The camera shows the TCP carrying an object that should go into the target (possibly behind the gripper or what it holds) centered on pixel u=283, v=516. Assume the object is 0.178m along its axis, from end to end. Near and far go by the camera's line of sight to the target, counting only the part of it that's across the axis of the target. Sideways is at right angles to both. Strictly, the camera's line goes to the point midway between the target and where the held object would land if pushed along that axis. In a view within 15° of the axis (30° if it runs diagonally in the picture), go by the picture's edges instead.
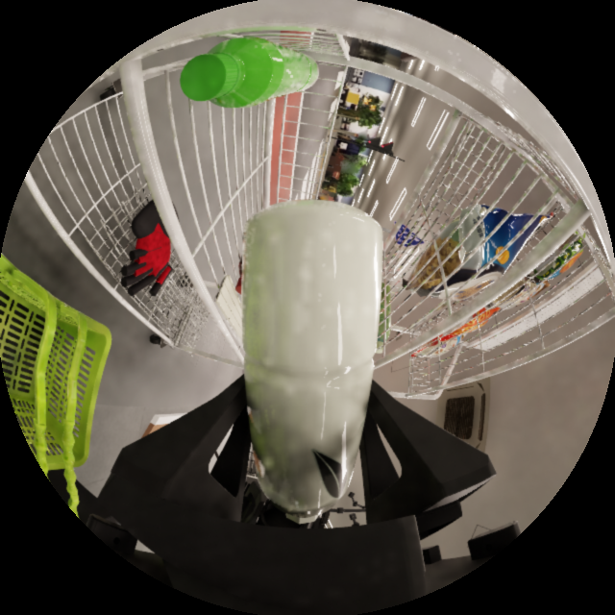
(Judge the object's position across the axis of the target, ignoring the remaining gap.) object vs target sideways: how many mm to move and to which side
9 mm, left
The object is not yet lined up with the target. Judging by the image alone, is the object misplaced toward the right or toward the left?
Toward the right
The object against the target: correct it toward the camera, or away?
toward the camera
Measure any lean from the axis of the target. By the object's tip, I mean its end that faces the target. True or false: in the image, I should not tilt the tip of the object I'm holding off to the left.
False
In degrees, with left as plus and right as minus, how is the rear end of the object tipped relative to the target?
+12°
